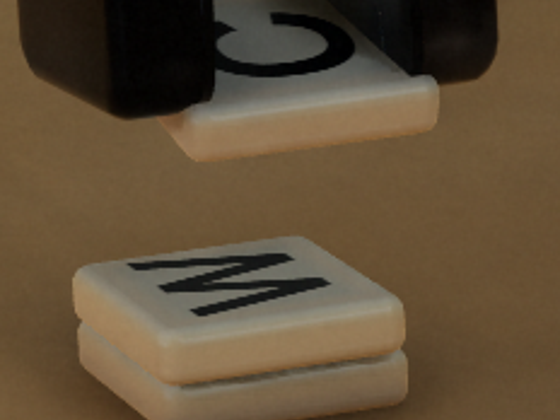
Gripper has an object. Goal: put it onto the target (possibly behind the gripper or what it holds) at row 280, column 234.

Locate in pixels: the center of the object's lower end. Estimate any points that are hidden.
[267, 95]
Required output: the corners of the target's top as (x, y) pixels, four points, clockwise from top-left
[65, 263], [304, 229], [410, 298], [159, 335]
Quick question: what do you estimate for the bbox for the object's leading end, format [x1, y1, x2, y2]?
[98, 25, 443, 169]
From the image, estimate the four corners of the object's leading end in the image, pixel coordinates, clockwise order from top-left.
[98, 57], [338, 25], [443, 135], [191, 169]
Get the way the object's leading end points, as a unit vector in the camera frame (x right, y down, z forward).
[0.02, 0.92, 0.39]
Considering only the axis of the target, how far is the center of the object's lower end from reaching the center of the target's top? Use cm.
1.3 cm
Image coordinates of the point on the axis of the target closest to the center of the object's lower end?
[226, 100]
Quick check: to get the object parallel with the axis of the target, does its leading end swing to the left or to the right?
right
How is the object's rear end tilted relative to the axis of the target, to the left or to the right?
right
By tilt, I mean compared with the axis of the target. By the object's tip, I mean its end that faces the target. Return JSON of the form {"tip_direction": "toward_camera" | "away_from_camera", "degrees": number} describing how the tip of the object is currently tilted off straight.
{"tip_direction": "away_from_camera", "degrees": 11}
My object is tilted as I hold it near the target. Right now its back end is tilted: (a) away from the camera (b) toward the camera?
b
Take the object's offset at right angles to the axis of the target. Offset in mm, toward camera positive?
-1 mm
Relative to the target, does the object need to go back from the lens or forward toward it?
Forward toward the lens, 1 mm.
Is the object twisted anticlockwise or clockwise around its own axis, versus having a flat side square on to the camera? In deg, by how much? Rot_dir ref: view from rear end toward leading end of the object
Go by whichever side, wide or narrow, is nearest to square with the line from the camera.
anticlockwise, 23°
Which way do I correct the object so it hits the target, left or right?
left
